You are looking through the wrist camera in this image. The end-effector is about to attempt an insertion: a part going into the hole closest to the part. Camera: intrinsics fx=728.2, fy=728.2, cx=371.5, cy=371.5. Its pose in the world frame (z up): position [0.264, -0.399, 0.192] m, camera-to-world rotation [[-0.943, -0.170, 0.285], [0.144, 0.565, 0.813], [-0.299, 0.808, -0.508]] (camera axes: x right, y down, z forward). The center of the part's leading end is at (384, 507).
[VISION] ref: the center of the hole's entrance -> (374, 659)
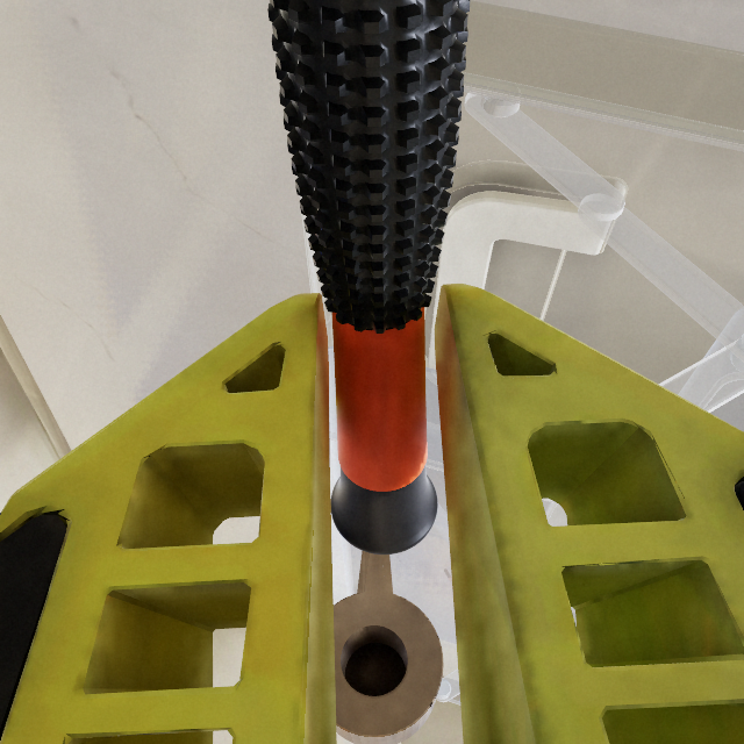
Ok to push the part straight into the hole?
Not yet. Tilt the part's tail end 4° down in the image, pivoting on its leading end. Shift the part 4 mm left and 2 mm up in the image. Then guide it straight in.
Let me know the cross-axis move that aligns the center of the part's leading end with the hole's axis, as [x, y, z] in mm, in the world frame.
[4.4, -0.6, -0.5]
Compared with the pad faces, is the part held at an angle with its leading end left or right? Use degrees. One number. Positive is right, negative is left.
0
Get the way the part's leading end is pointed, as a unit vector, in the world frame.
[0.10, 0.99, 0.07]
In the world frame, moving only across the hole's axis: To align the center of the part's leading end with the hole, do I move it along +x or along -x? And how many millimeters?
+x, 4 mm
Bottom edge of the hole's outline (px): (374, 696)
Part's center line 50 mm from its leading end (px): (377, 281)
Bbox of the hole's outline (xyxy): [340, 625, 407, 696]
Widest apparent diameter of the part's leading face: 106 px
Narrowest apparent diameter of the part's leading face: 96 px
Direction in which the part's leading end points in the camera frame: [0.03, 0.60, 0.80]
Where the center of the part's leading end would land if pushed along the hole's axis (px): (387, 666)
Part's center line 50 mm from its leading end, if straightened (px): (379, 310)
